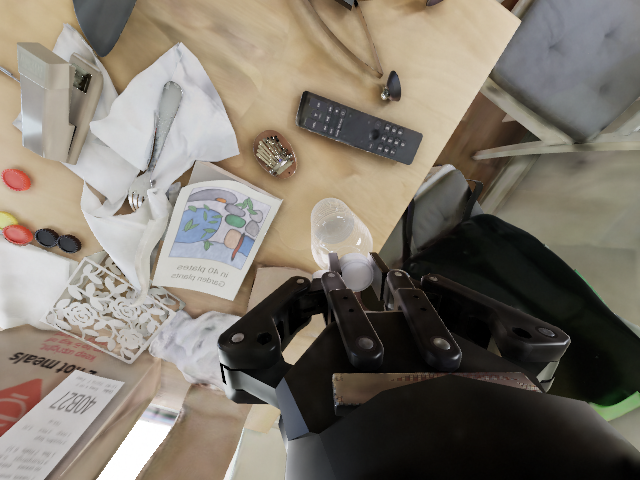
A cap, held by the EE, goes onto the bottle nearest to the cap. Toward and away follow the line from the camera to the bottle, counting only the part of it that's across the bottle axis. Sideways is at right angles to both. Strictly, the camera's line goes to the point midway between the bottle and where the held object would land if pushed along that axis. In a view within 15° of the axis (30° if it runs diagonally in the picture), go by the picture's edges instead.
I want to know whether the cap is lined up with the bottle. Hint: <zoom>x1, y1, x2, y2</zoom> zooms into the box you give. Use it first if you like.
<zoom>290, 220, 390, 320</zoom>
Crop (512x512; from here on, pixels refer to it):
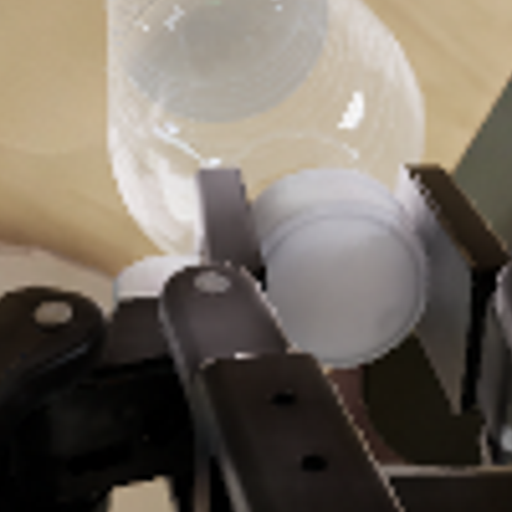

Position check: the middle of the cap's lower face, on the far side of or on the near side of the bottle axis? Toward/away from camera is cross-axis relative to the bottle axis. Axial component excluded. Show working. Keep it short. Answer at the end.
Leading end at [322, 252], bottle at [294, 209]
Gap along the axis ≈ 14.2 mm
Pushed straight on, it lands at [306, 214]
Its miss has a component of 8.9 px to the far side
Scale that way ≈ 5.48 px/mm
Offset = 8.9 / 5.48 = 1.6 mm
Final answer: Far side
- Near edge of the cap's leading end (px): [290, 173]
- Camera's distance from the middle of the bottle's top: 18.0 cm
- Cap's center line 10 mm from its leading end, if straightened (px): [335, 283]
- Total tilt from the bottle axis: 1 degree
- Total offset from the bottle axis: 2.2 mm
